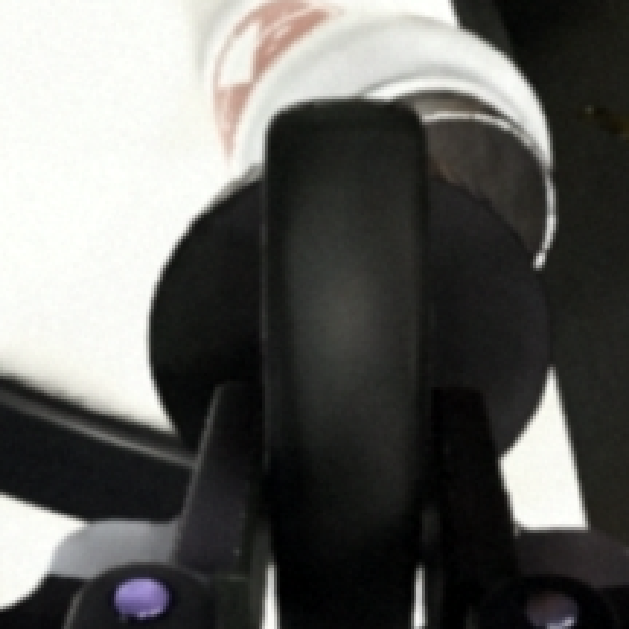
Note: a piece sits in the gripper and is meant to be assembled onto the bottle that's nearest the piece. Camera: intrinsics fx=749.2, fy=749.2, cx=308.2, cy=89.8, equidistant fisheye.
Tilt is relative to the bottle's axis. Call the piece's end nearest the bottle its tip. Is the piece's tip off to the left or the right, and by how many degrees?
The right, 14°

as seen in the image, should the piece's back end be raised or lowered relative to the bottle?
it should be lowered.

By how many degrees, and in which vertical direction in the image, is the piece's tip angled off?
5° down

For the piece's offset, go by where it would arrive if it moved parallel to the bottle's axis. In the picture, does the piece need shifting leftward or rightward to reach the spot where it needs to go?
It needs shifting rightward.

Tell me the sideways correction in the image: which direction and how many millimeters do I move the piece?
Right, 29.6 mm

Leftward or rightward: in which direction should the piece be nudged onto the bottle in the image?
Rightward

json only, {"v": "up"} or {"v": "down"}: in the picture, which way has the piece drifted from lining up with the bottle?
{"v": "down"}

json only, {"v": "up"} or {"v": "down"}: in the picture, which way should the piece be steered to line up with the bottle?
{"v": "up"}

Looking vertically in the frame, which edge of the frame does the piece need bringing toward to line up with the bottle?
The top edge
